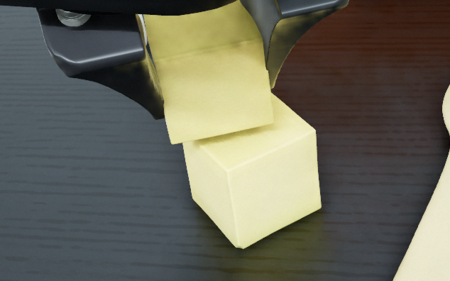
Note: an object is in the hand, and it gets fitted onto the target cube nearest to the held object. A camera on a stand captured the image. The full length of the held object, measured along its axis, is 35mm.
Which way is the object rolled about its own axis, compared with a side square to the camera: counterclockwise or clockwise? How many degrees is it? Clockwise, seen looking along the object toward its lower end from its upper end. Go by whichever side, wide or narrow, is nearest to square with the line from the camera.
counterclockwise, 4°
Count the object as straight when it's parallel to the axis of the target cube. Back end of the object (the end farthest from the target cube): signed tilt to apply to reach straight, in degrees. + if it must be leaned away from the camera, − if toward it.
5°
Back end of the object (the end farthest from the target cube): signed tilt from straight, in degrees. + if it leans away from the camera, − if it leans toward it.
-5°
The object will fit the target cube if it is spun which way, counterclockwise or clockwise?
counterclockwise
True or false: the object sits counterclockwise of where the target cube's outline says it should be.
False.
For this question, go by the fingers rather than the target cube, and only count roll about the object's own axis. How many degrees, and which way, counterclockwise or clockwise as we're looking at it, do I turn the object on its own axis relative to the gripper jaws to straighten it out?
2 degrees counterclockwise
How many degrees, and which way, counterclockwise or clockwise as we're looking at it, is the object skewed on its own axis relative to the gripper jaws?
2 degrees clockwise
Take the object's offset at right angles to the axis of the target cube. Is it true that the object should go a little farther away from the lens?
No
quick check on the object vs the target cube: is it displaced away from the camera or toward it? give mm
away from the camera, 5.7 mm
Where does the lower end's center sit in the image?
[214, 102]
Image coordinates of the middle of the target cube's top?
[245, 124]
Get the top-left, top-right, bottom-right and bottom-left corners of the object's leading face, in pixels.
[158, 82], [254, 62], [275, 124], [171, 146]
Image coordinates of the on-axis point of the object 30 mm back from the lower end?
[202, 30]
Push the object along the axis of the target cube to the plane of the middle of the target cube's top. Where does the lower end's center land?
[217, 118]
